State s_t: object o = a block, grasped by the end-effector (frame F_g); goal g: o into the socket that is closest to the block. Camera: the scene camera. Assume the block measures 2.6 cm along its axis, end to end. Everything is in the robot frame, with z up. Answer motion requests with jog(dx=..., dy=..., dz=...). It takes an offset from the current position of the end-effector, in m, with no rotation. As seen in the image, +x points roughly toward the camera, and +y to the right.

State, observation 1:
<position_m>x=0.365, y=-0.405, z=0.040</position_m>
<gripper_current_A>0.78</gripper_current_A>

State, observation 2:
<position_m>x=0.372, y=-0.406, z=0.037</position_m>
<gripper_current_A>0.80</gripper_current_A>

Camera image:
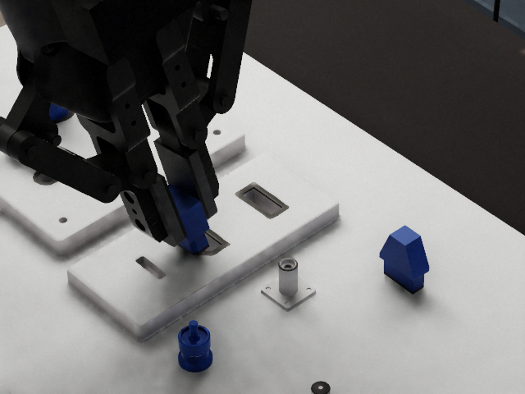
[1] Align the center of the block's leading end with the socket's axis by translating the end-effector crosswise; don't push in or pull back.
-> jog(dx=-0.006, dy=0.004, dz=0.000)
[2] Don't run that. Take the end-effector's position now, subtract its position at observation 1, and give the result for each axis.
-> x=0.007, y=-0.001, z=-0.003
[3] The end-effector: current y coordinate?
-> -0.406 m
